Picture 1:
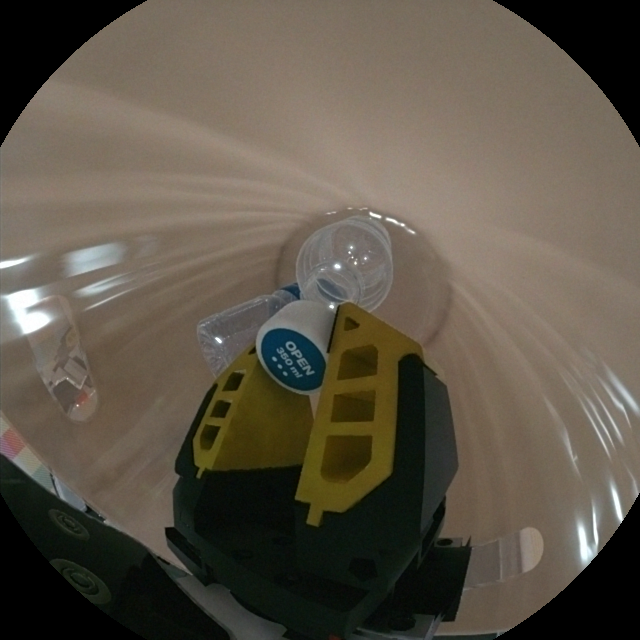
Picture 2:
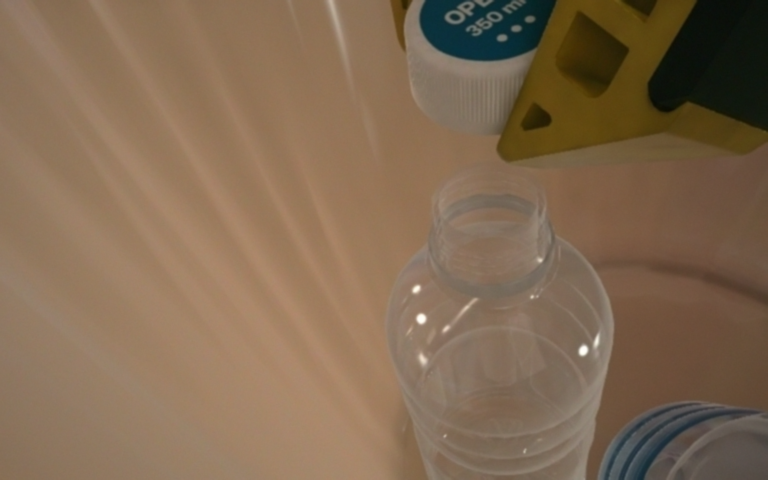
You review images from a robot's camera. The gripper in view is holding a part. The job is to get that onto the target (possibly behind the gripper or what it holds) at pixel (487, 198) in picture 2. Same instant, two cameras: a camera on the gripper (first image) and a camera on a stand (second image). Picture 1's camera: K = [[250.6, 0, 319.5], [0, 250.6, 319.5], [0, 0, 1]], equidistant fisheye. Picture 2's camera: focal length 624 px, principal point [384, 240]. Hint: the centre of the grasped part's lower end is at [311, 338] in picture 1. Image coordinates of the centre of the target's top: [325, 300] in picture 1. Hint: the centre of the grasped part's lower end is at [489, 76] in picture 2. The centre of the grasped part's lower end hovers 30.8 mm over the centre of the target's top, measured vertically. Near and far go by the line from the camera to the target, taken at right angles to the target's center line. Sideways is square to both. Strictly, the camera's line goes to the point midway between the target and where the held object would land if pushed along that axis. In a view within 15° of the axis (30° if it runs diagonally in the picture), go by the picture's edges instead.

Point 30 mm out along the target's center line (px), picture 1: [305, 332]
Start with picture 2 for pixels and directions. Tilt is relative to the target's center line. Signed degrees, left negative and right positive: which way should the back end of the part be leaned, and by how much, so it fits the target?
-2°
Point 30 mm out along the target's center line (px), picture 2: [480, 88]
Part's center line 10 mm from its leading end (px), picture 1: [298, 353]
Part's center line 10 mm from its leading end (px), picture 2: [489, 34]
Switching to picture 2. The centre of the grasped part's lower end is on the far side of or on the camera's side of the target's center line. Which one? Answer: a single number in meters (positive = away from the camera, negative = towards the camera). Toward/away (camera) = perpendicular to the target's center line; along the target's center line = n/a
+0.0026
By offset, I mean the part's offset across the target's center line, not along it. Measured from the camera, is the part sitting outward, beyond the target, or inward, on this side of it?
Outward
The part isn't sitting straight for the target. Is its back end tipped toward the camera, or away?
Toward
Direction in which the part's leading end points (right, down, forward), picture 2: [0.14, 0.53, 0.83]
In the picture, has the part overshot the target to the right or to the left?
It has overshot to the right.
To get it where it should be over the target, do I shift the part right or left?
left
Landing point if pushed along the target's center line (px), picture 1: [330, 305]
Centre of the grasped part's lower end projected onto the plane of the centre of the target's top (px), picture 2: [495, 190]
